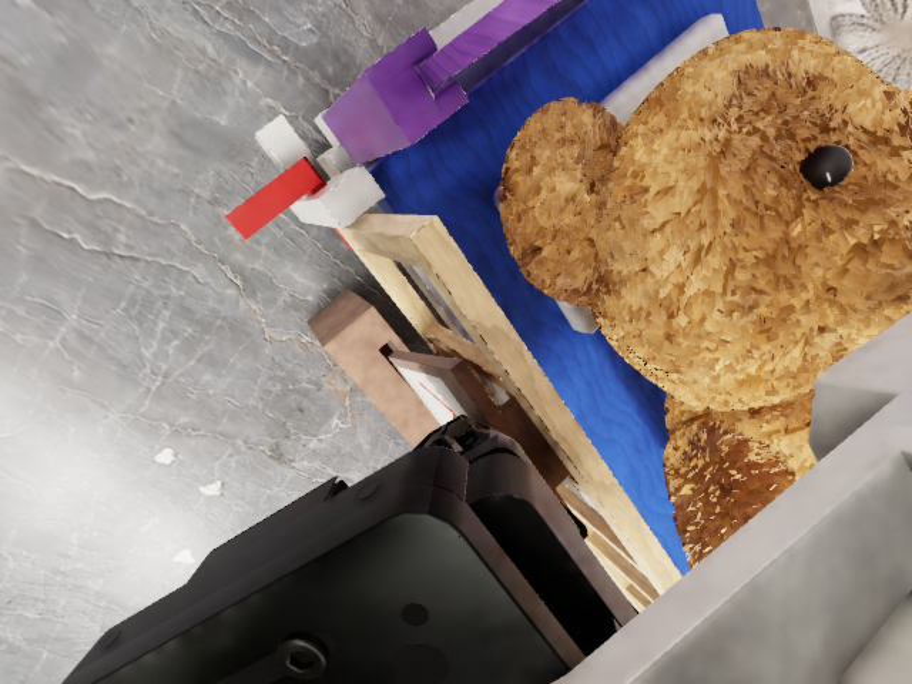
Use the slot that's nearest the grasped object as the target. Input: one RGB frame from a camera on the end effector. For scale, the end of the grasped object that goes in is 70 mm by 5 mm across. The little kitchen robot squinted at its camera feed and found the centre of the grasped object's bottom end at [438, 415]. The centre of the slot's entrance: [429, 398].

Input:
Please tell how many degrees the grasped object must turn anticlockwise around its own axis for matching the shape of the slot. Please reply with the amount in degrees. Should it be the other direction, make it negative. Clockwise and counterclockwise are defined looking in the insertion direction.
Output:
4
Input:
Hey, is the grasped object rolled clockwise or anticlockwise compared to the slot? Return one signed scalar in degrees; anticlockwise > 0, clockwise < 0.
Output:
-4
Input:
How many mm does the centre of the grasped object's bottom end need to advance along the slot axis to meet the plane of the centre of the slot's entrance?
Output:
21.0 mm
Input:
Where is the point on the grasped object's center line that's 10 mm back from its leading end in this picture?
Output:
[445, 418]
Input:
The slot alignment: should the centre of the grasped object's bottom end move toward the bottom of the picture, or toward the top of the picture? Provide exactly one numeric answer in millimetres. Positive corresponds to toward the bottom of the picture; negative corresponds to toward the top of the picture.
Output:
-0.2
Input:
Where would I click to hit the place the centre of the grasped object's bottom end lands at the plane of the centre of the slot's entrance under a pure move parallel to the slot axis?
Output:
[423, 400]
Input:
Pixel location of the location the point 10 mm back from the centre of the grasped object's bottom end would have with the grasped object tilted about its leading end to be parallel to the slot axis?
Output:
[446, 423]
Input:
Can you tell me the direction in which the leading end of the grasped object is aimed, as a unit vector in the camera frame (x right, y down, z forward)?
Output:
[-0.33, -0.02, 0.94]
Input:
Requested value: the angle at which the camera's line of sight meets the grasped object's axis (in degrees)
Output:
20°
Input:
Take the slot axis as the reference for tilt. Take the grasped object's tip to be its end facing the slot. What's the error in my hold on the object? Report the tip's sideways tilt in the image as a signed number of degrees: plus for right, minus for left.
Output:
2°
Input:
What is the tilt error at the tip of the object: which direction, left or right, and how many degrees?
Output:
Right, 2°
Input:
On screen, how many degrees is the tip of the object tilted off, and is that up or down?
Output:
12°, down
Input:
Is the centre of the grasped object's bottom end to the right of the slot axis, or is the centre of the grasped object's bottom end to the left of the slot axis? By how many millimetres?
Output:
left, 3.2 mm
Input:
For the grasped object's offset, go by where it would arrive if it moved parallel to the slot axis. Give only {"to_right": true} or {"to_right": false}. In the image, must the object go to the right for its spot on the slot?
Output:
{"to_right": true}
